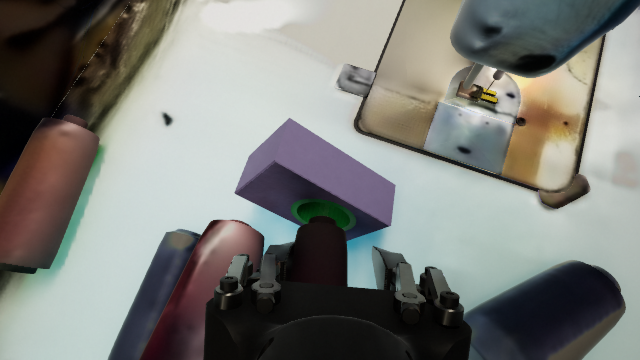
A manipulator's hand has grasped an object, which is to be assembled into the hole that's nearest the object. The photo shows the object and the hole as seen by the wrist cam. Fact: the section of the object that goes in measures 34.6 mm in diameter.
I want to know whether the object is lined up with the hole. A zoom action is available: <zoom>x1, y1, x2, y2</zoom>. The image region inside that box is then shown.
<zoom>260, 160, 400, 300</zoom>
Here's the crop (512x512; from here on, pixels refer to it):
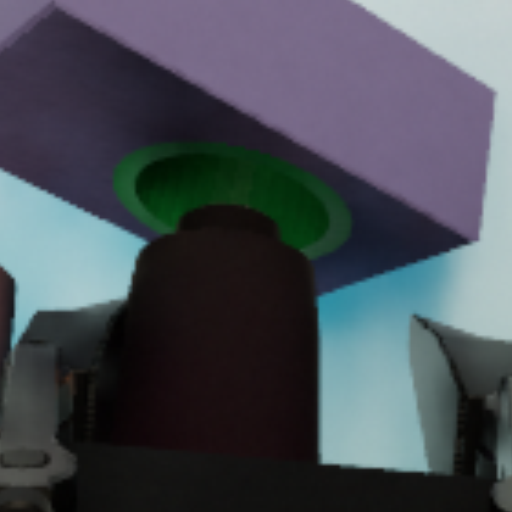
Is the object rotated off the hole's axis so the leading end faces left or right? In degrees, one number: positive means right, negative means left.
-8
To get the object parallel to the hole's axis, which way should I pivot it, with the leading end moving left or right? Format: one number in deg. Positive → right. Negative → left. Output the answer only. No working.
8
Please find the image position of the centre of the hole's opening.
[231, 206]
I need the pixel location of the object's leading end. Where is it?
[228, 224]
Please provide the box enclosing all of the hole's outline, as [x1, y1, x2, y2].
[134, 154, 329, 252]
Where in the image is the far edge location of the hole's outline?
[221, 247]
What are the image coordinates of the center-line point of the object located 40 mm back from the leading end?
[212, 441]
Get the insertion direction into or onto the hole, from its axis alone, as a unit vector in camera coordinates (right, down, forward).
[0.21, -0.82, 0.53]
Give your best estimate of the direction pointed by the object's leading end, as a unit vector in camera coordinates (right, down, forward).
[0.07, -0.83, 0.55]
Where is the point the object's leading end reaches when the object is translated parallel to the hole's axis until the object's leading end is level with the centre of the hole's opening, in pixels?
[232, 206]
